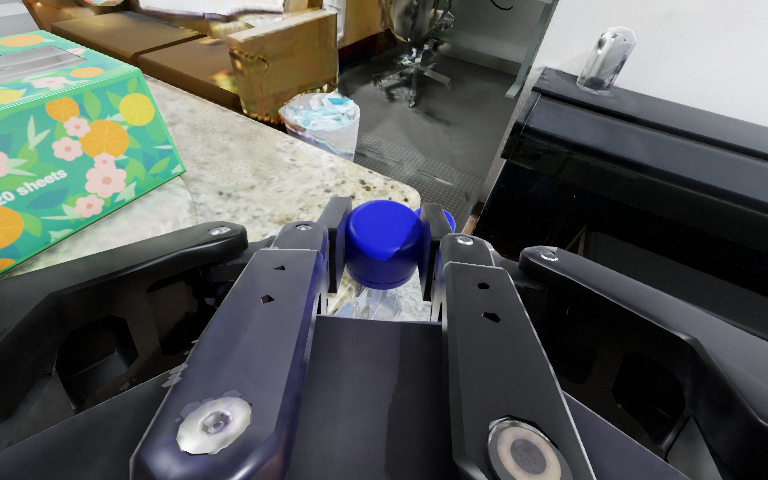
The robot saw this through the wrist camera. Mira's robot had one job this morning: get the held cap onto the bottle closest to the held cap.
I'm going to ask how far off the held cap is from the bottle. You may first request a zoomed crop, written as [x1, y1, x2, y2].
[300, 150, 500, 350]
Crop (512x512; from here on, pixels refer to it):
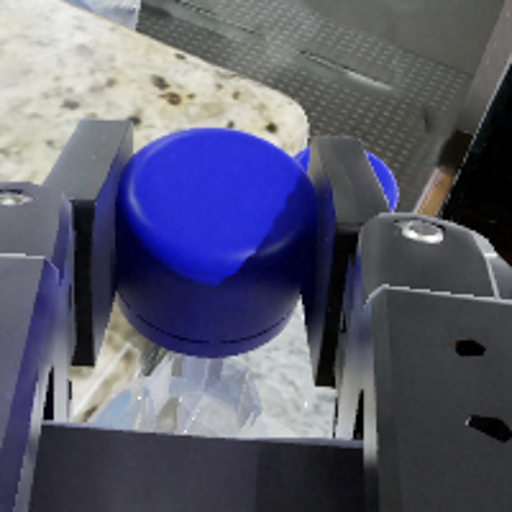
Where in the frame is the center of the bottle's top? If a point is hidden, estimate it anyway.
(202, 397)
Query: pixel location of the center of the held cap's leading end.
(206, 279)
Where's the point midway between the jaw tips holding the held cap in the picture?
(215, 196)
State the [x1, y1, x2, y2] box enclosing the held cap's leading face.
[111, 210, 299, 359]
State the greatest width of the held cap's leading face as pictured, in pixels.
188 px
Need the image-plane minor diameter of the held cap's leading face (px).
147 px
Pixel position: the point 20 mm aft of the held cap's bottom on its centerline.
(219, 188)
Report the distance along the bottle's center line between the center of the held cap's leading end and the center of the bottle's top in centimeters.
4.0 cm
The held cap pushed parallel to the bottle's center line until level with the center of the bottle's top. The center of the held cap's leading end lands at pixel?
(188, 407)
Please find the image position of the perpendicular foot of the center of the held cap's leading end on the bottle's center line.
(222, 268)
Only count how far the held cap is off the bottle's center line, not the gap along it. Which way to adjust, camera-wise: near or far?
Far.
